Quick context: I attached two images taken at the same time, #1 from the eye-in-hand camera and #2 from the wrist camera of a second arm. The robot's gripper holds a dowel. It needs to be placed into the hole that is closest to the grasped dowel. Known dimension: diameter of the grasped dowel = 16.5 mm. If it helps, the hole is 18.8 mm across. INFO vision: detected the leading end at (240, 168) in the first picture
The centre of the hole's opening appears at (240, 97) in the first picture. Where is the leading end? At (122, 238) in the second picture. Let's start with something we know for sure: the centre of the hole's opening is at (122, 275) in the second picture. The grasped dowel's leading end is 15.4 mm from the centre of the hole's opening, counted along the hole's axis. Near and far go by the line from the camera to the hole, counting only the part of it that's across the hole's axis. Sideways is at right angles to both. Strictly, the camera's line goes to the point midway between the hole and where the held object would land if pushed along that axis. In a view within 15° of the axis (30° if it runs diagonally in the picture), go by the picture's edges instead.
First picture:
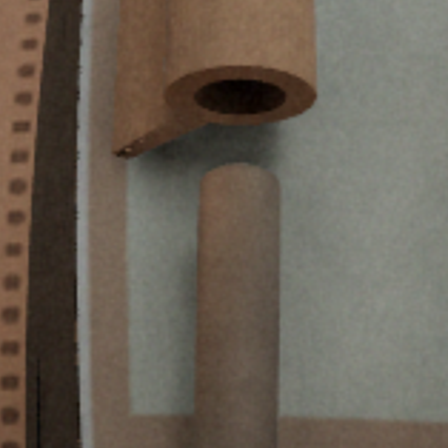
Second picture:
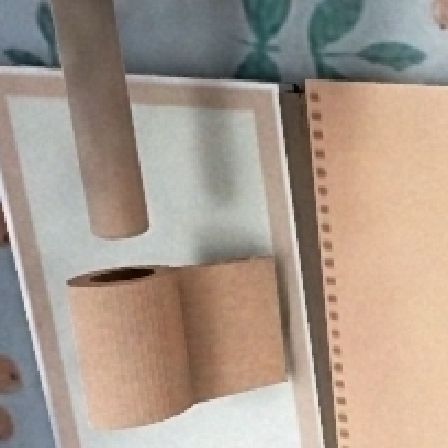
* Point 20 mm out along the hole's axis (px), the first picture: (239, 186)
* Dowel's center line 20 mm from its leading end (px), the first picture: (238, 260)
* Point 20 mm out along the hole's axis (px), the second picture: (115, 228)
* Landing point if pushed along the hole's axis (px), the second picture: (127, 274)
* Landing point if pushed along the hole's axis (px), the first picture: (240, 101)

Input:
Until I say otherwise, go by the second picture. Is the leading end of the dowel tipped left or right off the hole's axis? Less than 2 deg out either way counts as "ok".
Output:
ok

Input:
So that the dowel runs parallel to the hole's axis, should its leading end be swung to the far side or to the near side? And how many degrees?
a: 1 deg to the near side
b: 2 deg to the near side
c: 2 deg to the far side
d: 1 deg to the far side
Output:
b

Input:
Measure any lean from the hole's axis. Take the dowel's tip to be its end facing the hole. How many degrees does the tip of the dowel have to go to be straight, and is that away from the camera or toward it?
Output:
2°, toward the camera

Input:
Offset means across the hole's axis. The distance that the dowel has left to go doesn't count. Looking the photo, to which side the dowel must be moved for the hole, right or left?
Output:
Left

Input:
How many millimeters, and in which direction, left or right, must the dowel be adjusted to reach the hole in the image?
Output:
1.5 mm, left
